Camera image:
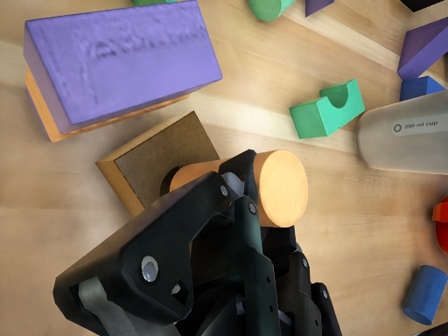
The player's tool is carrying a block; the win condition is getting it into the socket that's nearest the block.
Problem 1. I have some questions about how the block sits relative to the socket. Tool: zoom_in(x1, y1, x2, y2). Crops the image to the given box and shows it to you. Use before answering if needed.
zoom_in(160, 90, 350, 280)
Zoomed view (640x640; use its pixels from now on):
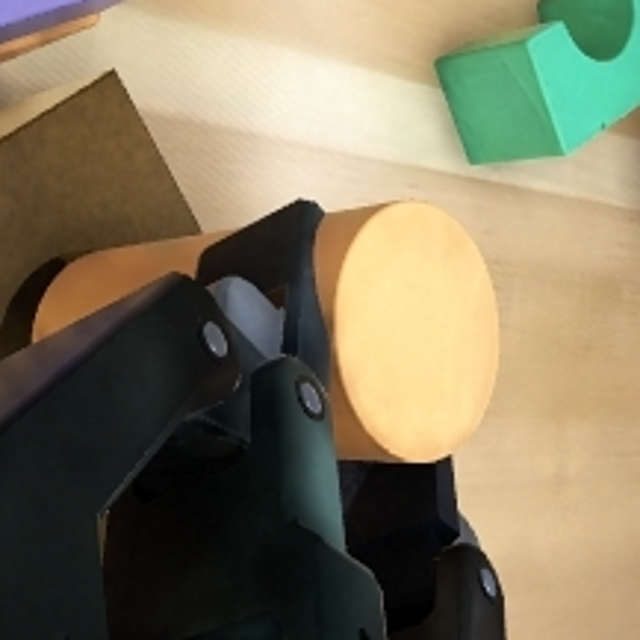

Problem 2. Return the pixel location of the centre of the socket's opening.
[89, 344]

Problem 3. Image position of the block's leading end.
[113, 346]

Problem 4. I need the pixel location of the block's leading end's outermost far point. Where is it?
[188, 355]

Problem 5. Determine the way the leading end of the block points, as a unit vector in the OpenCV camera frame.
[-0.66, 0.09, 0.74]

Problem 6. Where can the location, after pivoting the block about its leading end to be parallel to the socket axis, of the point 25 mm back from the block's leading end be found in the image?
[181, 353]

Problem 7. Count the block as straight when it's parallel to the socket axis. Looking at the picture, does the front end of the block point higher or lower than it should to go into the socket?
lower

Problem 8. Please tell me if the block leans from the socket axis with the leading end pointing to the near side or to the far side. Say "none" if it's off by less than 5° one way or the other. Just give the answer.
Near side

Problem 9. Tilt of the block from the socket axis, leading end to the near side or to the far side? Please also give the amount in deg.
7° to the near side
